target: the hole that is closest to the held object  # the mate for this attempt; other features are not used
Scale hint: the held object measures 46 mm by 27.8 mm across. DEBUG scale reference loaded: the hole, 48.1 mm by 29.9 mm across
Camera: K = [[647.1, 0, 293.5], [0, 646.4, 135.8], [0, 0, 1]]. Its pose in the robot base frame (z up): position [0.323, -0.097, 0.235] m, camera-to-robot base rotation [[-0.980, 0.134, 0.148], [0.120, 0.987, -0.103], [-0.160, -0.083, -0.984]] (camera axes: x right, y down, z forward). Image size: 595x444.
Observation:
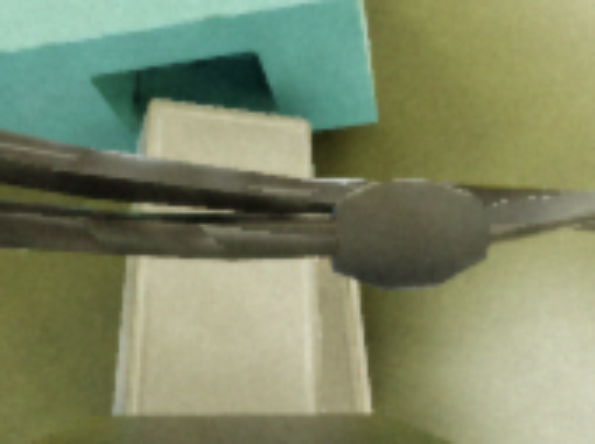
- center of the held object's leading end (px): (221, 129)
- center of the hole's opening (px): (188, 95)
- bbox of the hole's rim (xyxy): [87, 50, 280, 134]
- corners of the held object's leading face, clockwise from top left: (150, 95), (310, 117), (281, 157), (137, 140)
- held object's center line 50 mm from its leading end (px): (218, 299)
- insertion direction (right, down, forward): [-0.03, -0.84, 0.54]
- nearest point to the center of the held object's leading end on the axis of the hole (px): (186, 115)
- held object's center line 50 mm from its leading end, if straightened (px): (216, 293)
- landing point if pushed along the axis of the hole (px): (222, 110)

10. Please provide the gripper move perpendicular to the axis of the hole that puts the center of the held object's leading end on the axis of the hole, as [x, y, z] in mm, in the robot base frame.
[7.5, -4.4, 8.4]

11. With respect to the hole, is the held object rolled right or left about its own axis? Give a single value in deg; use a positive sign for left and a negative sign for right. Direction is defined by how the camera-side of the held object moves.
-30

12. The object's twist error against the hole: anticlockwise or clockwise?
The twist error is clockwise.

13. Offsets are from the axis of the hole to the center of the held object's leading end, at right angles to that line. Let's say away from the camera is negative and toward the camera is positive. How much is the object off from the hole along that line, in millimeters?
-6.4 mm

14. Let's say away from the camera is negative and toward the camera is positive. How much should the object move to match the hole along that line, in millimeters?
+6.4 mm

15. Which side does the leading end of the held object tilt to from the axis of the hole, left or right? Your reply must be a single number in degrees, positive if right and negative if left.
-1

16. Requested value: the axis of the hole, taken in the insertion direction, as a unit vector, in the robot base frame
[0.00, -0.89, -0.46]

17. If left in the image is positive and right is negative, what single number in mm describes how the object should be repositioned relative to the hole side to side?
+10.2 mm

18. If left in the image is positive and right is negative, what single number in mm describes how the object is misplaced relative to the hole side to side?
-10.2 mm

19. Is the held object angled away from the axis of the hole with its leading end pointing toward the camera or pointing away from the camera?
toward

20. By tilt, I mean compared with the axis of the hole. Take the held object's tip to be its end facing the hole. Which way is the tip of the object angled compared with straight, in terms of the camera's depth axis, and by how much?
Toward the camera, 6°

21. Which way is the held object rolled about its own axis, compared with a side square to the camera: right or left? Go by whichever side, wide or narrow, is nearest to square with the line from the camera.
right
